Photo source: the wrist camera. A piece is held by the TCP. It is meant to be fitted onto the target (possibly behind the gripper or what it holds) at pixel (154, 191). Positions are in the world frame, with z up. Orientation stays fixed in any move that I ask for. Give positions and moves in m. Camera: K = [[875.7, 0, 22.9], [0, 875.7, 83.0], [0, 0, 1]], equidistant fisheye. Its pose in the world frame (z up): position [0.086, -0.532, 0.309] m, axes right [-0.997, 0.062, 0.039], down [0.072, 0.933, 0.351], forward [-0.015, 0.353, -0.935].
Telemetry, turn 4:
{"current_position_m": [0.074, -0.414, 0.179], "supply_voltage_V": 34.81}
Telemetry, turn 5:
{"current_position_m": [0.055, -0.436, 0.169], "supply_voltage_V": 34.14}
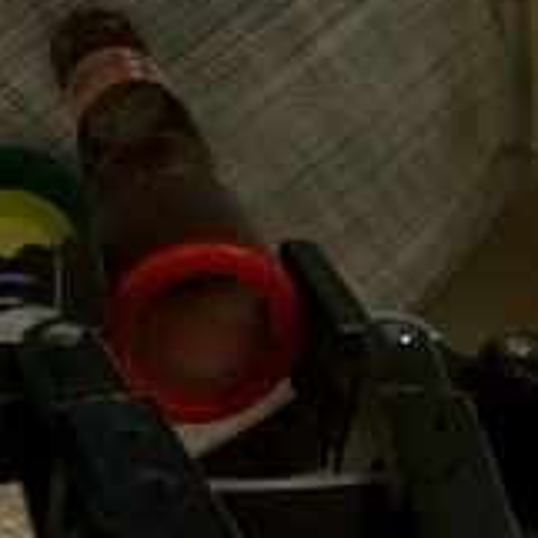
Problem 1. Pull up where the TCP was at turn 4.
[0.074, -0.414, 0.179]
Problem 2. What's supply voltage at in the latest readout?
34.14 V
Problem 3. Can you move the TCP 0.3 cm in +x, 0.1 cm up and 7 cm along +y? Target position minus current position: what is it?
[0.003, 0.070, 0.001]
